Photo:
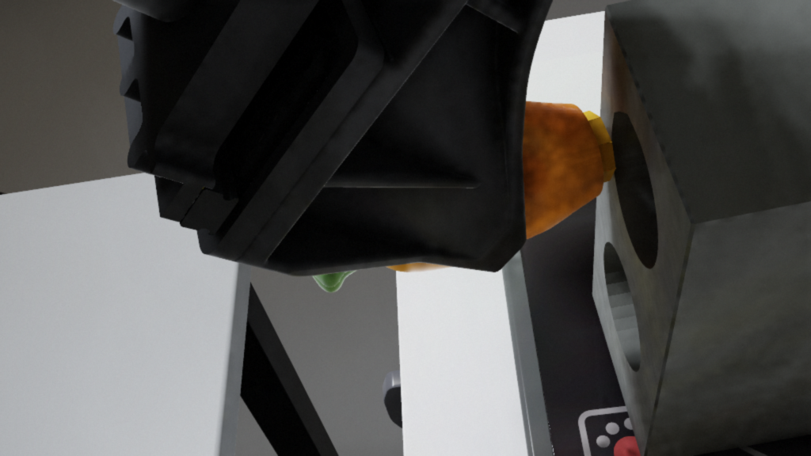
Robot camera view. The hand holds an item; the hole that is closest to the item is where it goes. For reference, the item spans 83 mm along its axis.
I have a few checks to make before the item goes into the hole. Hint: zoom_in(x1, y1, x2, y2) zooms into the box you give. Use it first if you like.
zoom_in(401, 0, 811, 410)
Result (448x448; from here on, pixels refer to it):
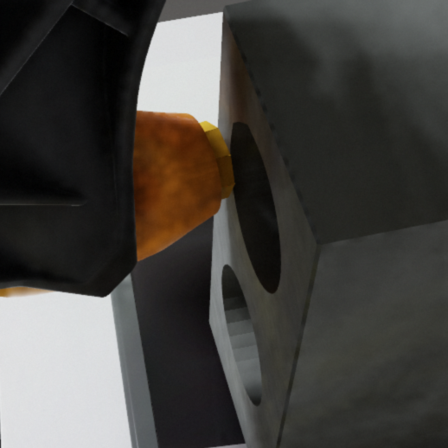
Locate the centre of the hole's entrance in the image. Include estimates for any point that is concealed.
[253, 206]
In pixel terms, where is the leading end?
[217, 159]
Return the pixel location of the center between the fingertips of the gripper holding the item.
[91, 218]
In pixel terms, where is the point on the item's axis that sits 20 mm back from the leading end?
[137, 181]
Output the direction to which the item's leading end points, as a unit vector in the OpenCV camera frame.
[0.96, -0.27, 0.09]
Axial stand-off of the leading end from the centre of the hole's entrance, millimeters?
2.7 mm
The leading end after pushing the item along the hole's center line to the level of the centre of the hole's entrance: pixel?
[229, 156]
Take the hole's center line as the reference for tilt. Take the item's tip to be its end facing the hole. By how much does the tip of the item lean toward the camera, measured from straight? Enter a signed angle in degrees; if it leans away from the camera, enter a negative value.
-8°
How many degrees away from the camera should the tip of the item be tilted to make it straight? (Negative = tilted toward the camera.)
-8°
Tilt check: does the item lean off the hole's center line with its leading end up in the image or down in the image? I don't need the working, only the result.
Up
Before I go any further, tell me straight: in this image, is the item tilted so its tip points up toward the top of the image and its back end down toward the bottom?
Yes
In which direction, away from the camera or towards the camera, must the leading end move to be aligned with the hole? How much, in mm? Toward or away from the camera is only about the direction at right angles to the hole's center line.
Towards, 15.5 mm
